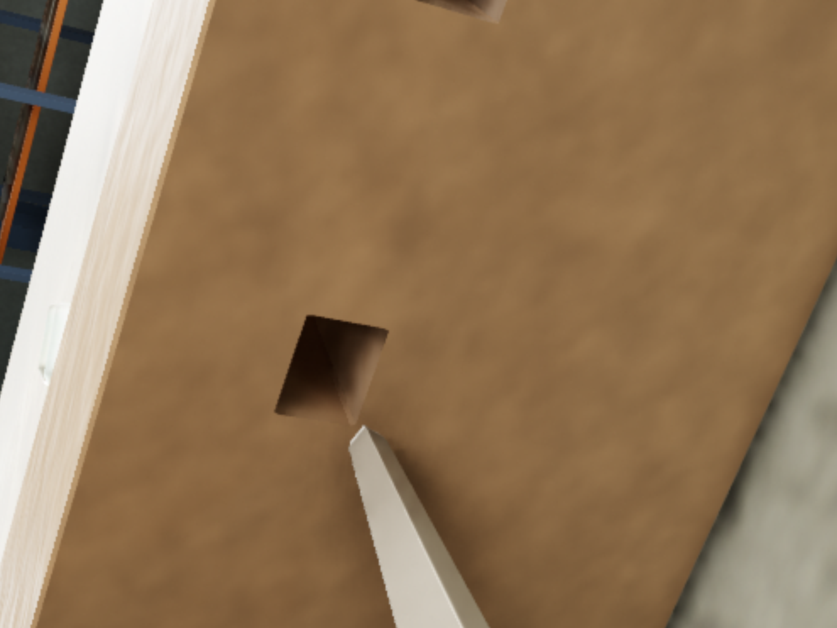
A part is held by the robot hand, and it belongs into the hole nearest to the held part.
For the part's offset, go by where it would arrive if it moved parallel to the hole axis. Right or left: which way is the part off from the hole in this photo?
It's off to the right.

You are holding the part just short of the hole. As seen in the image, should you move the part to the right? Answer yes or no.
No

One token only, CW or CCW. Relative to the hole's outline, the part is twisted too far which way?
CW

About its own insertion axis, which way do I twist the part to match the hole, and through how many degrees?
Counterclockwise, through 21 degrees.

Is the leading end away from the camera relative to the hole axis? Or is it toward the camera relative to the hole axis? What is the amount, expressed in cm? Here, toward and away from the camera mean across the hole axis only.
away, 0.77 cm

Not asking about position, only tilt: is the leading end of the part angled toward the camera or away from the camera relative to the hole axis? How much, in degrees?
away, 1°
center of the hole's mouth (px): [331, 371]
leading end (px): [365, 438]
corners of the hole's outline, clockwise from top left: [306, 314], [389, 329], [355, 426], [273, 413]
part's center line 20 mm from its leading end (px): [422, 581]
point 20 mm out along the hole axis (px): [383, 508]
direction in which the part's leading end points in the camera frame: [-0.26, -0.34, 0.90]
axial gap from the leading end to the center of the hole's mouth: 0.06 cm
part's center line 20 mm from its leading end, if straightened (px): [422, 583]
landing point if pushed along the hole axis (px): [363, 434]
